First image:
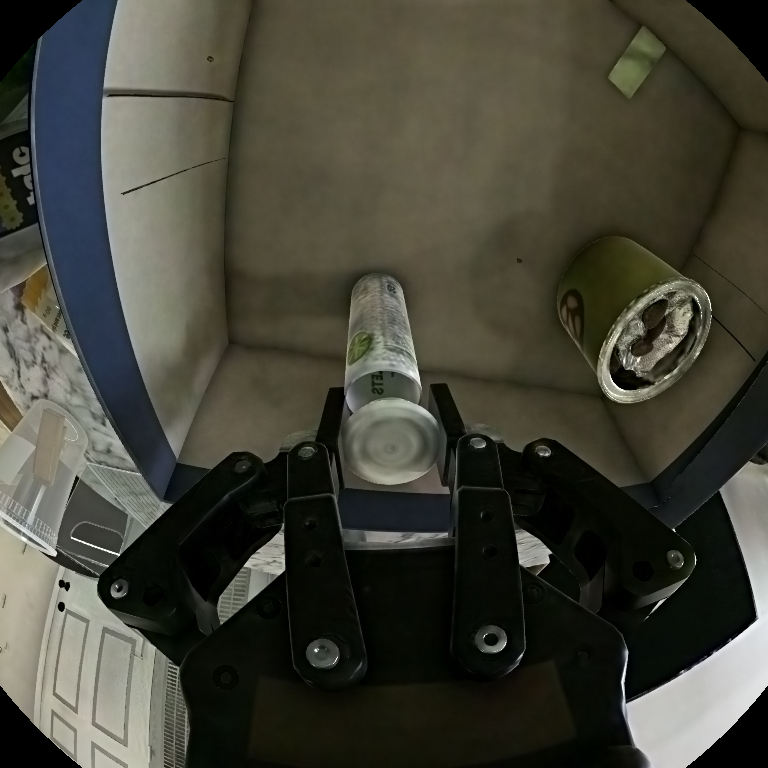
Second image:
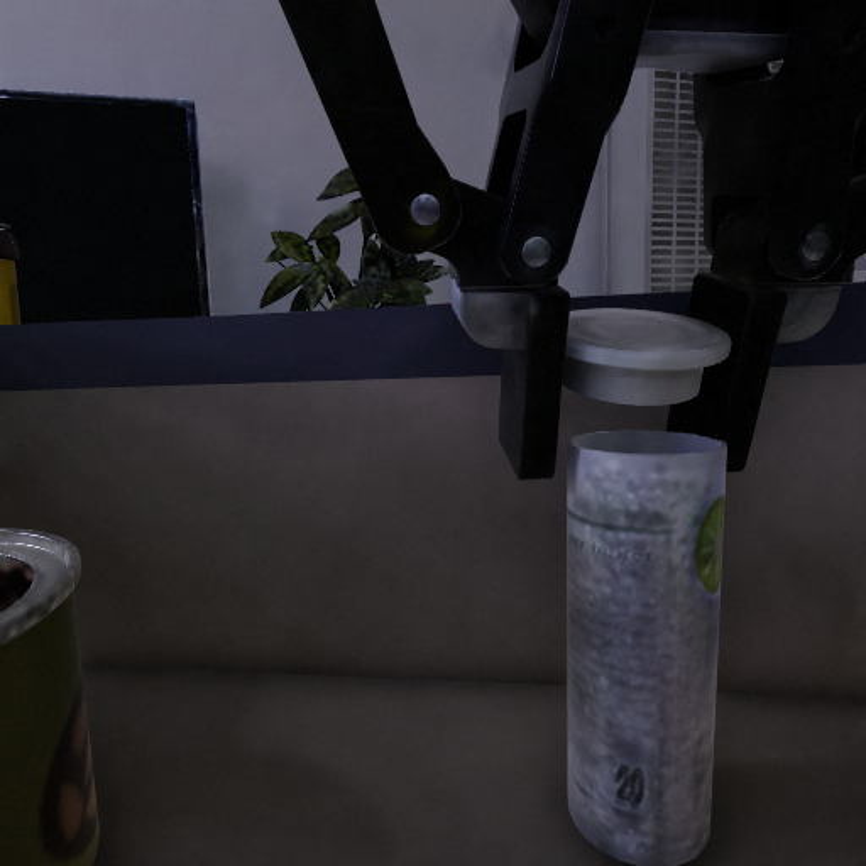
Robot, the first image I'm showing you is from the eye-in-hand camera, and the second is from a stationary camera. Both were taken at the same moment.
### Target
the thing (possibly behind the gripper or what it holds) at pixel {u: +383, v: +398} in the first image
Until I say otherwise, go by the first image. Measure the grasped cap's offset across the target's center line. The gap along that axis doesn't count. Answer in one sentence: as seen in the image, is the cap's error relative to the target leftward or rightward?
Its error is rightward.
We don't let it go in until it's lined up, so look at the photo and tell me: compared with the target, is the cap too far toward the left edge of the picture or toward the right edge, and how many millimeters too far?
Toward the right edge, 2 mm
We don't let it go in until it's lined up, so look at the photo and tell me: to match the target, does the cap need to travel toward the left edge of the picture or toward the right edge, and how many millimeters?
Toward the left edge, 2 mm
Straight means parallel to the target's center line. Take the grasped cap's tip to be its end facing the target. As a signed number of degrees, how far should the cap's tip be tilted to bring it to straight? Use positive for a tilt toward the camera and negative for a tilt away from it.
+16°
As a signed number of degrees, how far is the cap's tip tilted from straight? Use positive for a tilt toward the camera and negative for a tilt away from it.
-16°
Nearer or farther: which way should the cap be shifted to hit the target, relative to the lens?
Nearer
